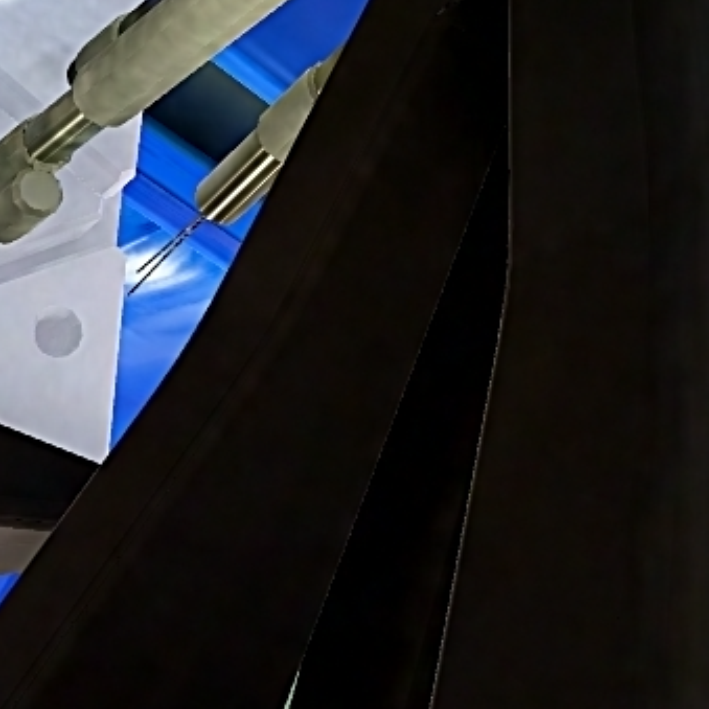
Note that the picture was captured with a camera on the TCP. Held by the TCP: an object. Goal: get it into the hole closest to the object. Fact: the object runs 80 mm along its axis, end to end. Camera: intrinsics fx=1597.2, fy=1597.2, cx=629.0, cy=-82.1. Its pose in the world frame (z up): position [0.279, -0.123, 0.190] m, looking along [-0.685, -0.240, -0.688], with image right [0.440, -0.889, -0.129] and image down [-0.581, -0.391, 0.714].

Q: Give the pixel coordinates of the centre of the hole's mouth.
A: (55, 332)

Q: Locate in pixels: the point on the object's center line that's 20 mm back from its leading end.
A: (290, 132)

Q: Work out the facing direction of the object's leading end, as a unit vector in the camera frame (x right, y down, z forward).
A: [-0.65, 0.59, 0.49]

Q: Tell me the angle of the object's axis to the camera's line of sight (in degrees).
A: 40°

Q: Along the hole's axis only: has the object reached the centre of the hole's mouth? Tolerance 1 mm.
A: no

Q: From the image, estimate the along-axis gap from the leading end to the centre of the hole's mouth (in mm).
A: 7.2 mm

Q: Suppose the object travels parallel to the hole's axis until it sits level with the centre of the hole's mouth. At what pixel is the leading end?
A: (84, 314)

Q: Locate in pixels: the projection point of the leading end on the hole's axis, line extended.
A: (104, 301)

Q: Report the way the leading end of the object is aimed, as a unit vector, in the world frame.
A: [-0.96, 0.23, 0.17]

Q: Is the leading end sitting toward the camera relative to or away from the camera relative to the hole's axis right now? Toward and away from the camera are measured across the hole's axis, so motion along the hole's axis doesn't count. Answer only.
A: away

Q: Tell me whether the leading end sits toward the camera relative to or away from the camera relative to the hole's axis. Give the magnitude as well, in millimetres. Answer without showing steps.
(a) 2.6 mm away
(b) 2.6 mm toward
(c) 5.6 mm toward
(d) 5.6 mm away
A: a

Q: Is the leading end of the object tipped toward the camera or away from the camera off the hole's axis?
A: toward

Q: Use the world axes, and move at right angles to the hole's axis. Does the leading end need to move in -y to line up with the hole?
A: no

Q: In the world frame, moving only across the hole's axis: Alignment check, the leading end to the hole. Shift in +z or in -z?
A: +z

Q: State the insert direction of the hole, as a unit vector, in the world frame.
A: [-0.96, 0.28, 0.00]

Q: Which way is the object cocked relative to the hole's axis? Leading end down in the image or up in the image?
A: down

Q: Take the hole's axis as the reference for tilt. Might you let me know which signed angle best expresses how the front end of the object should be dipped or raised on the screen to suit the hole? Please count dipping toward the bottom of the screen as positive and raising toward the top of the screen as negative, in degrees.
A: -8°
